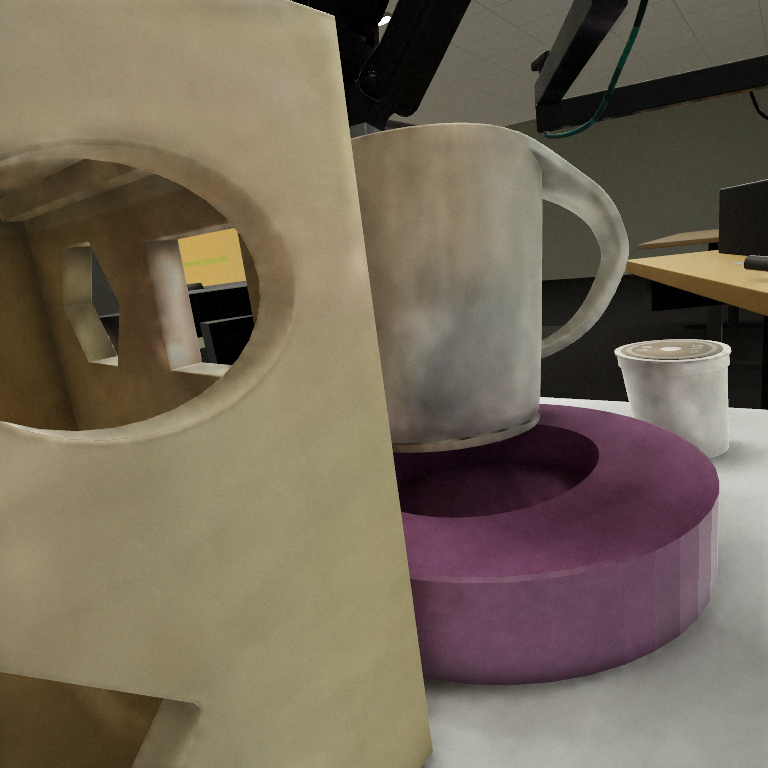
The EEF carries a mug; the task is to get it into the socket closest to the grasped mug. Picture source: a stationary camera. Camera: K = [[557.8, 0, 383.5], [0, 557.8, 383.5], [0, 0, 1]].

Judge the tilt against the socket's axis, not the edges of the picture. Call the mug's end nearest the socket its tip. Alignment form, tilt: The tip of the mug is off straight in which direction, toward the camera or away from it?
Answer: The tip is off straight by 5° toward the camera.
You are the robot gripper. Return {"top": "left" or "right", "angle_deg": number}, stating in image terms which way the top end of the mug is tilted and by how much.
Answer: {"top": "right", "angle_deg": 2}
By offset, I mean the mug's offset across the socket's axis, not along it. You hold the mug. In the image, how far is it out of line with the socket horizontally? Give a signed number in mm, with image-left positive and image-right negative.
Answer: +13 mm
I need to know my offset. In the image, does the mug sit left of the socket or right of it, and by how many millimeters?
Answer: Left of it, 13 mm
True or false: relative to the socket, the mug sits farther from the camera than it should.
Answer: True
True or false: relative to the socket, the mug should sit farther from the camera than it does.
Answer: False
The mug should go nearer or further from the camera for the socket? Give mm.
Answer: Nearer, 27 mm.
